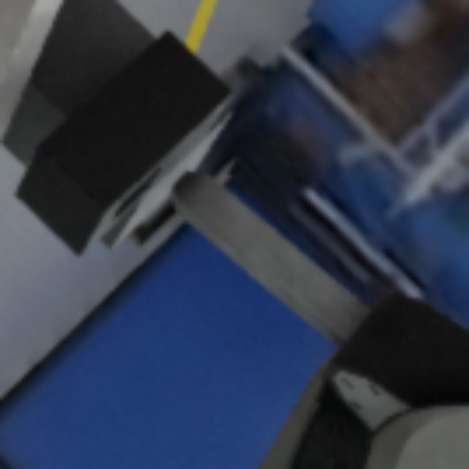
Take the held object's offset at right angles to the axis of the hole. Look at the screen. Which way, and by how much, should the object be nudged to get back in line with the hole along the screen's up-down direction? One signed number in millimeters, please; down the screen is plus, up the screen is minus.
+8.0 mm
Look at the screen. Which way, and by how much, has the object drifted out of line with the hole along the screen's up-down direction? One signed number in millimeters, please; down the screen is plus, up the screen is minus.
-8.0 mm
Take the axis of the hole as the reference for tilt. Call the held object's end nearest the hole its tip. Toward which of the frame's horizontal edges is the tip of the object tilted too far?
Toward the bottom edge
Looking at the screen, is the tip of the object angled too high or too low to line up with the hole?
Too low
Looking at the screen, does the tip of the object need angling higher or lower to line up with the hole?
Higher
